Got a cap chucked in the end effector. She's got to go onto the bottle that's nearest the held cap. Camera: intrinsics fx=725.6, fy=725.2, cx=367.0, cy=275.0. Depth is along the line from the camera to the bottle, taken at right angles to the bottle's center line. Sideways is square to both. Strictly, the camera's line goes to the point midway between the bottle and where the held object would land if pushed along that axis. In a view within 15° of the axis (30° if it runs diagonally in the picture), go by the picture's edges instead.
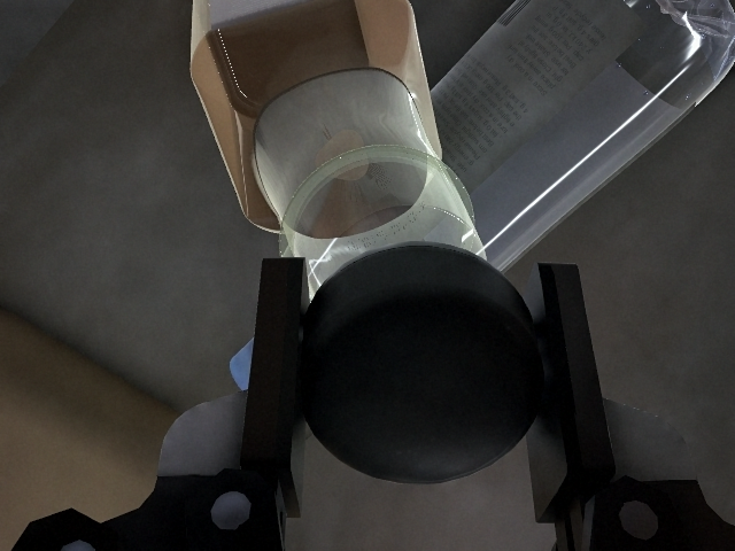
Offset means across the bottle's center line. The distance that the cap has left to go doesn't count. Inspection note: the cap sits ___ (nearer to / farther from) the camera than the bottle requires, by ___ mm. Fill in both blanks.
Farther from, 8.1 mm

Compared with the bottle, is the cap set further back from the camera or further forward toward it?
Further back

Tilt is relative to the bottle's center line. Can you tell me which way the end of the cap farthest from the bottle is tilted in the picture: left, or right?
Left

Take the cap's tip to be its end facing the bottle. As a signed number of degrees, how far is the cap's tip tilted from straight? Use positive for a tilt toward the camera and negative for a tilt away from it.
-7°

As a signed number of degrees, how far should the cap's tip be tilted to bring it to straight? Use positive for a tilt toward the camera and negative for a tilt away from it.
+7°
